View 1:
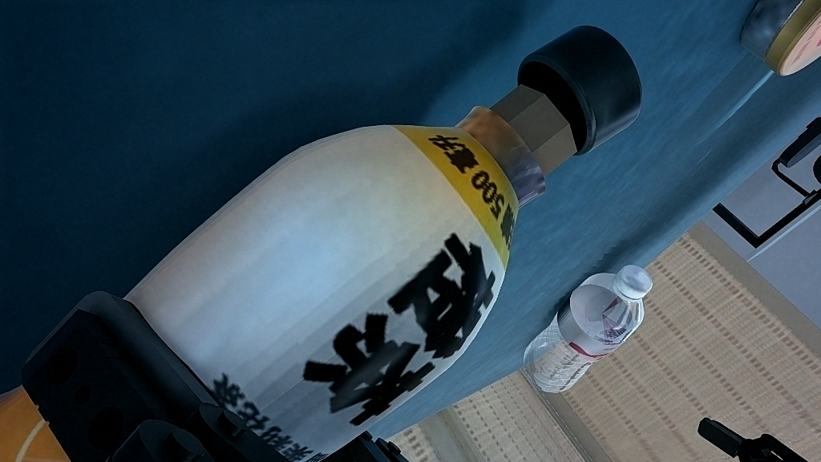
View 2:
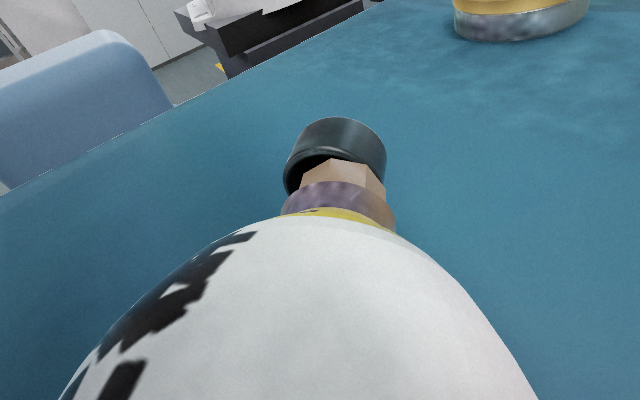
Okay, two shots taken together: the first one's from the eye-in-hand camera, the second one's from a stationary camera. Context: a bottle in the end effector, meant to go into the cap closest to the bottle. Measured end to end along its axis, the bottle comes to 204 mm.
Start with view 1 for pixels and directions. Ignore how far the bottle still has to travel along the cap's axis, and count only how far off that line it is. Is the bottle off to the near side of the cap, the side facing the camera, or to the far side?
far
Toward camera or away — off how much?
3.2 mm away from the camera.
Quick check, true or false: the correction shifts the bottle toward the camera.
True
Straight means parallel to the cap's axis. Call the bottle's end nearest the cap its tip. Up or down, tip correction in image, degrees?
Down 6°
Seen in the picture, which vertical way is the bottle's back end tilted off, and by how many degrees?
Down, 6°
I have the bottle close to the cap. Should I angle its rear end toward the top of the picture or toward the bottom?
Top
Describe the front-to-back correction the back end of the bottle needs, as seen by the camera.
Leaning toward the camera
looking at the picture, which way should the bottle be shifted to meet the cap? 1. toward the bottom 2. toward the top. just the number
2
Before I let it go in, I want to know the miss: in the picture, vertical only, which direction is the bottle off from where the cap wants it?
Down
